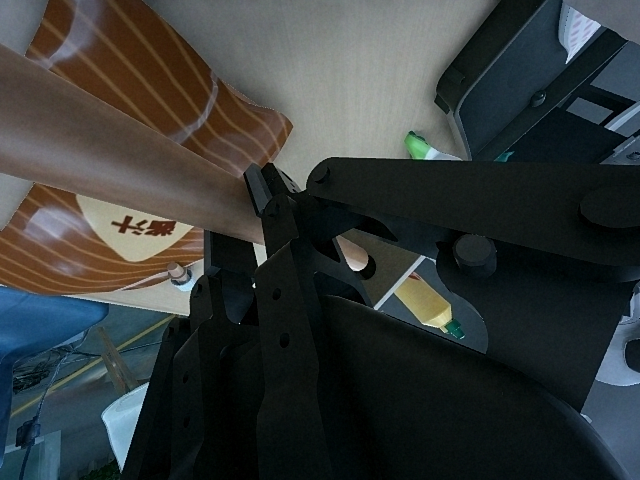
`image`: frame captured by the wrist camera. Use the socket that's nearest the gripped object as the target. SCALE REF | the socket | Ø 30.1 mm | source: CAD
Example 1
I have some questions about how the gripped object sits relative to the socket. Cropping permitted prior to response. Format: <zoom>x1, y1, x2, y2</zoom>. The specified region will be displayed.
<zoom>320, 220, 420, 320</zoom>
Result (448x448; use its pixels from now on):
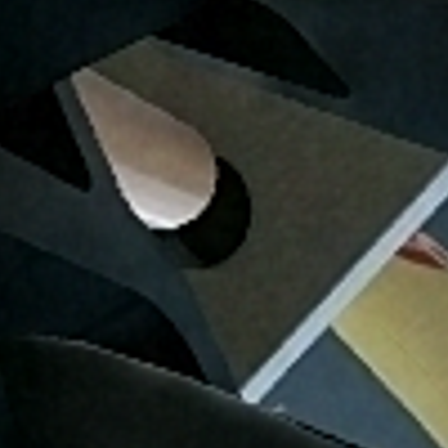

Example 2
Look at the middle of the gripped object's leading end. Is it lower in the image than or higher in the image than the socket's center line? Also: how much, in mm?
Higher, 7.3 mm

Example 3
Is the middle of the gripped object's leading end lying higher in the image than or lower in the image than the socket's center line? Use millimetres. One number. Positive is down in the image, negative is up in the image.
-7.3

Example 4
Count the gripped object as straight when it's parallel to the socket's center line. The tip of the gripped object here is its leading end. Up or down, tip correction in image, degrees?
Up 5°

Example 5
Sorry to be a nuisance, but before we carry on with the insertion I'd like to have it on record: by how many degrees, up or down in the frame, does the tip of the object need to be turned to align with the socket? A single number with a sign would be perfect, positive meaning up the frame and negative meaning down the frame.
+5°
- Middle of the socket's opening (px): (191, 209)
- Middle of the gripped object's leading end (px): (166, 175)
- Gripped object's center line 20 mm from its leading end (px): (131, 160)
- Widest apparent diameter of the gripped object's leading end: 106 px
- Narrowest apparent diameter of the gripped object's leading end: 99 px
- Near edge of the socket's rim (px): (251, 216)
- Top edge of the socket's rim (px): (197, 149)
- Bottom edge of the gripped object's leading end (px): (158, 228)

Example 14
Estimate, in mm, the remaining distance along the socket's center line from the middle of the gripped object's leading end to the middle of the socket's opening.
Hard to tell from this far: roughly 12 to 38 mm. A closer look would settle it.
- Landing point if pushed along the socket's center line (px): (200, 180)
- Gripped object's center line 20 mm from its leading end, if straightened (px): (131, 169)
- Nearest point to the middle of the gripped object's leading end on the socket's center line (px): (156, 206)
